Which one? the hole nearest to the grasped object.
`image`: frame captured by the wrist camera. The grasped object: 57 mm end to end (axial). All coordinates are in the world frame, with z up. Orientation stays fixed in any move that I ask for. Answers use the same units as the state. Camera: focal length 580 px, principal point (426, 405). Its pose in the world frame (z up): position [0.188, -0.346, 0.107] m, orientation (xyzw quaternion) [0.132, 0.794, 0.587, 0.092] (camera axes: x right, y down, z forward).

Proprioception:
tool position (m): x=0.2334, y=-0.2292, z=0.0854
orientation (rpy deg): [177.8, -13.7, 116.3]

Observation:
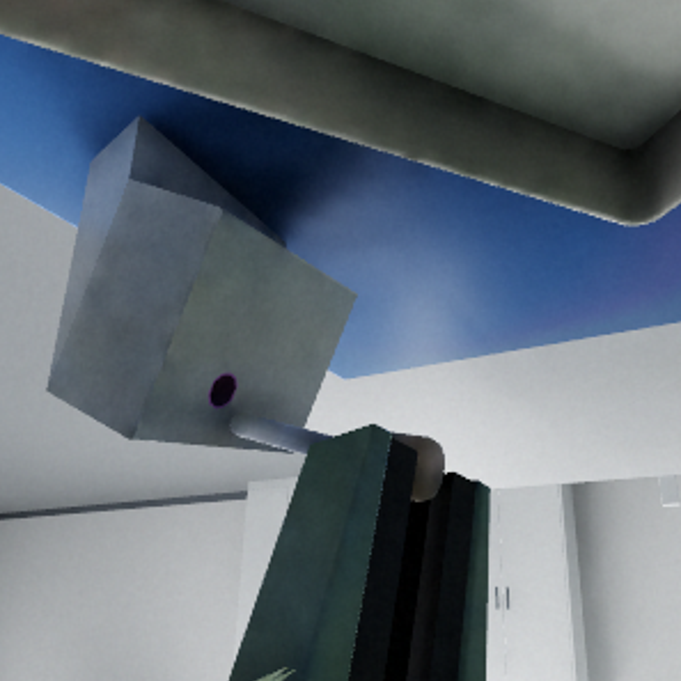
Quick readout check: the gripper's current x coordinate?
0.2334 m
